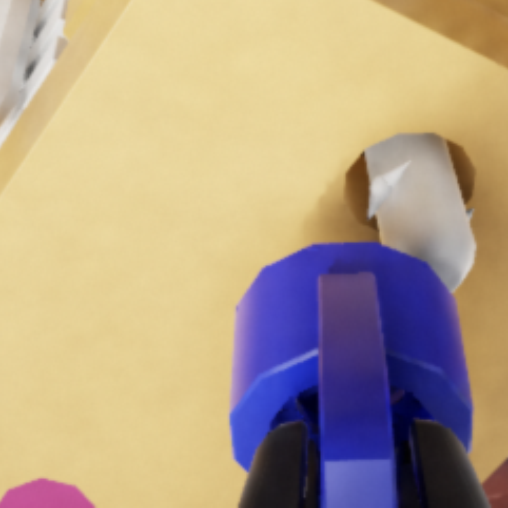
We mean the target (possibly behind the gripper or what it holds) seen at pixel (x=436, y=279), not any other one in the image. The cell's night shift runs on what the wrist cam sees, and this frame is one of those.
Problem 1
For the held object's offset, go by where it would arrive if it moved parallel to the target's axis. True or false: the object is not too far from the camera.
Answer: False
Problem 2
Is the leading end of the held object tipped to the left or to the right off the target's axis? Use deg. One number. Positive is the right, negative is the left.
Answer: 4.1
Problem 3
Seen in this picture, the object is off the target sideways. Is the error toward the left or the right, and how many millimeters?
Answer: Toward the left, 9.4 mm
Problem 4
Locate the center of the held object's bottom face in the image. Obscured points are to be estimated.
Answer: [346, 319]
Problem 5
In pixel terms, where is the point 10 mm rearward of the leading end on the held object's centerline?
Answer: [350, 412]
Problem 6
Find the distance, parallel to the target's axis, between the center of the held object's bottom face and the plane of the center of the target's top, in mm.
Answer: 2.1 mm
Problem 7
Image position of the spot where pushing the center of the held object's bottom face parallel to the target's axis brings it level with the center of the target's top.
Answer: [343, 301]
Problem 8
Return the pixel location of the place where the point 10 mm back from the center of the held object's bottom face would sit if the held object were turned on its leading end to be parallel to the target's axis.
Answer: [359, 412]
